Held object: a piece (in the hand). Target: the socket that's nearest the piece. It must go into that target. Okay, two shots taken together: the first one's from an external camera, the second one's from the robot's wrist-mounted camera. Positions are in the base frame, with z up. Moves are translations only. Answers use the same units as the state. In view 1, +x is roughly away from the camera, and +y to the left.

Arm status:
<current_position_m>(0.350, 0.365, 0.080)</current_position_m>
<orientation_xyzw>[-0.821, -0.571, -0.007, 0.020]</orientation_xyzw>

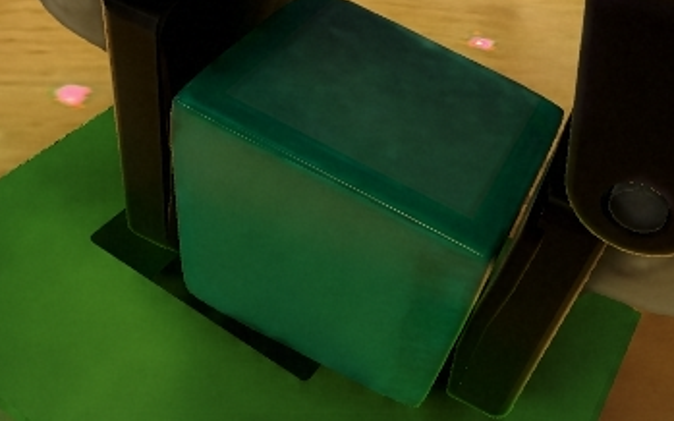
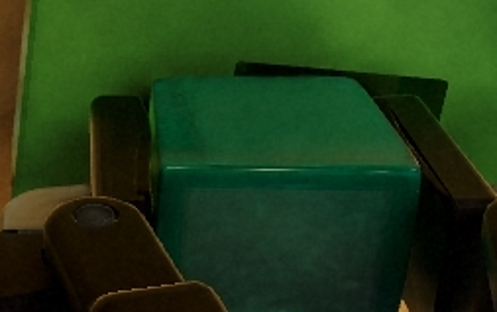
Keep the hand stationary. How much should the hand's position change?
(0.000, 0.000, 0.000)
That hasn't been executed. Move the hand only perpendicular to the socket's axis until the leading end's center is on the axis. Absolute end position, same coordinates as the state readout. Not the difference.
(0.356, 0.377, 0.080)
